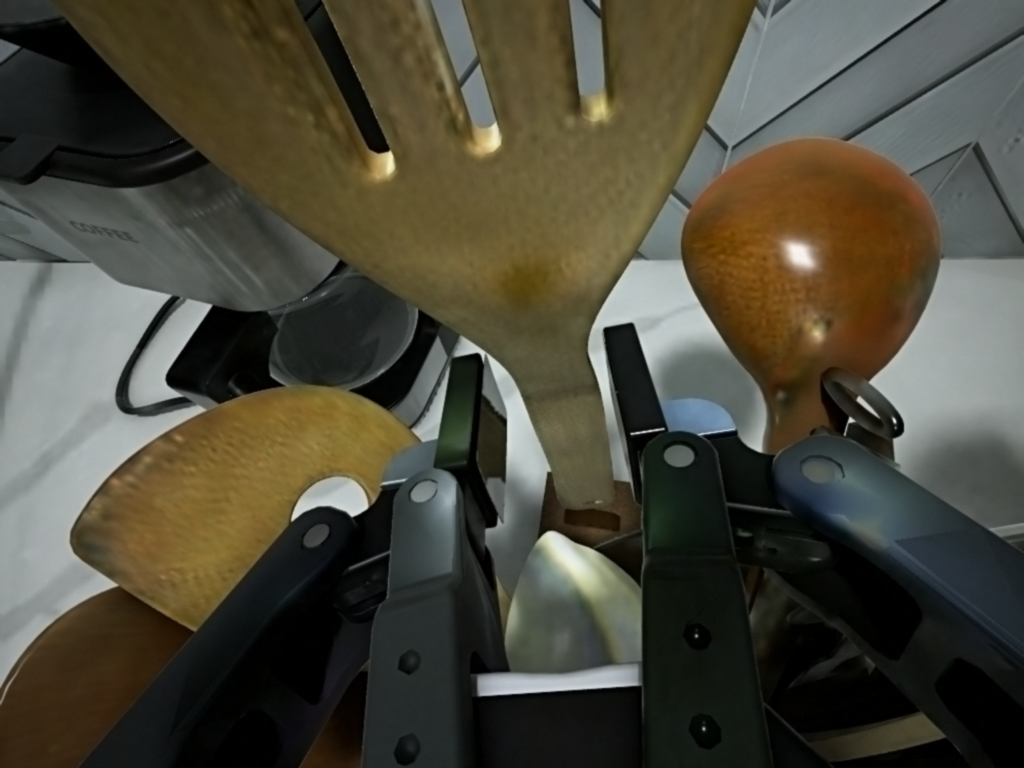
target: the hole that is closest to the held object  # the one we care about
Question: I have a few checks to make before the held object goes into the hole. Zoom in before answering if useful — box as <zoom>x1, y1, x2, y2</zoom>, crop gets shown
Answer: <zoom>510, 420, 650, 560</zoom>
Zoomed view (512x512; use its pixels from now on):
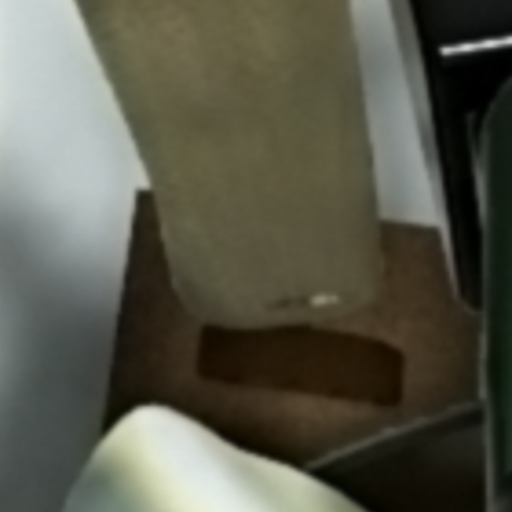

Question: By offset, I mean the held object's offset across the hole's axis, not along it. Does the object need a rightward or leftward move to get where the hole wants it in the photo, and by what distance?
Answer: Rightward, 1.0 mm

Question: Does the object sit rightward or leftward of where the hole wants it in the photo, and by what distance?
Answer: Leftward, 1.0 mm

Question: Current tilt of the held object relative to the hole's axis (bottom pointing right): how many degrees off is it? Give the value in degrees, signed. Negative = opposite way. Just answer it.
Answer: +4.9

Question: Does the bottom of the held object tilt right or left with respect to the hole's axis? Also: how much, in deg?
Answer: right, 4.9°

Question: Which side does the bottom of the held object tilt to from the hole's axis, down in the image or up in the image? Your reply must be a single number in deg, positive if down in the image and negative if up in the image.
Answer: -4.8

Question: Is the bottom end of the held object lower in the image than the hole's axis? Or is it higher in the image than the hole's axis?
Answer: higher

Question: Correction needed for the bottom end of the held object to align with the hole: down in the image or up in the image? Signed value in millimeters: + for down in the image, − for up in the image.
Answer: +4.5

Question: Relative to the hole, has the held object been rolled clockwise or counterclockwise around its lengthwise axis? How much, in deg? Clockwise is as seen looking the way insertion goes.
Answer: counterclockwise, 14.1°

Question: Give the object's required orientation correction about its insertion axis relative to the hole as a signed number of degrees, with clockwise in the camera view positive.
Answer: 14.1°

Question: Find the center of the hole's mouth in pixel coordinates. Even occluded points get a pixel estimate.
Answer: [300, 359]

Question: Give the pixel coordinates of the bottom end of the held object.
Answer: [293, 305]

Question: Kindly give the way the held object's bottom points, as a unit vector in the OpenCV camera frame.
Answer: [0.20, 0.40, 0.90]

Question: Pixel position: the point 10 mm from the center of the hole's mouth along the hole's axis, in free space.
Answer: [301, 342]

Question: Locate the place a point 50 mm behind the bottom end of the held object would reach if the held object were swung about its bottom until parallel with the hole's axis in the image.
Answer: [300, 197]

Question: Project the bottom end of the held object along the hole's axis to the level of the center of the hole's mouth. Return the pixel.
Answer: [291, 330]
